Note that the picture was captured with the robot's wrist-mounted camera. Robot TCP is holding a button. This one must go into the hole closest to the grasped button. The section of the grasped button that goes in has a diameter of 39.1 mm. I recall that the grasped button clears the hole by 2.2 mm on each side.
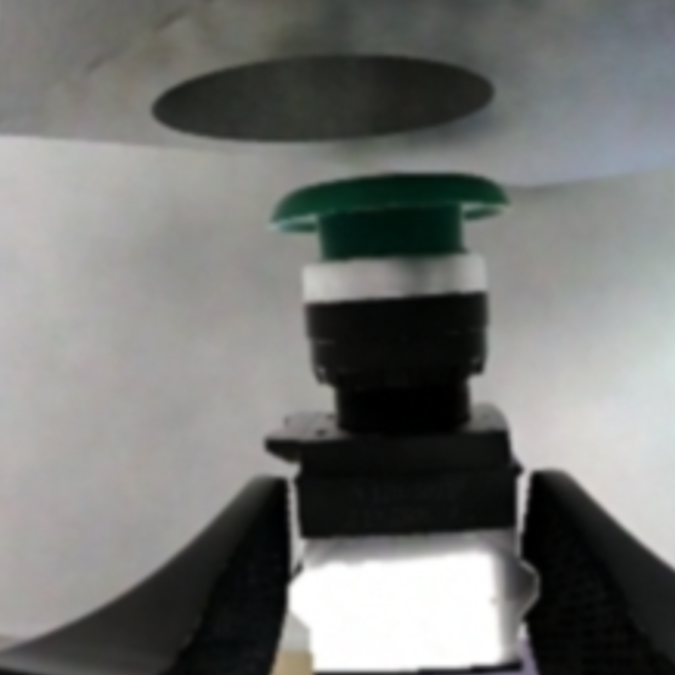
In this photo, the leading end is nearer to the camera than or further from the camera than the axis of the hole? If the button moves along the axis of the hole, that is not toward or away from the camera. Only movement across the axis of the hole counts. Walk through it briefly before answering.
Leading end at (389, 184), hole at (323, 107)
Gap along the axis ≈ 6.9 mm
Pushed straight in, it lands at (387, 141)
Its miss has a component of 37.4 px further from the camera
Scale that way ≈ 1.48 px/mm
Offset = 37.4 / 1.48 = 25.3 mm
So: further
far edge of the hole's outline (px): (331, 140)
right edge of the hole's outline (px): (492, 99)
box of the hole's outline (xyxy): [151, 54, 494, 142]
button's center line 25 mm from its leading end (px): (399, 340)
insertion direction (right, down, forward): [-0.06, -1.00, 0.03]
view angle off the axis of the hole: 76°
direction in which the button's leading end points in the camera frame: [-0.06, -1.00, 0.03]
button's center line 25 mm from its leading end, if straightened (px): (399, 340)
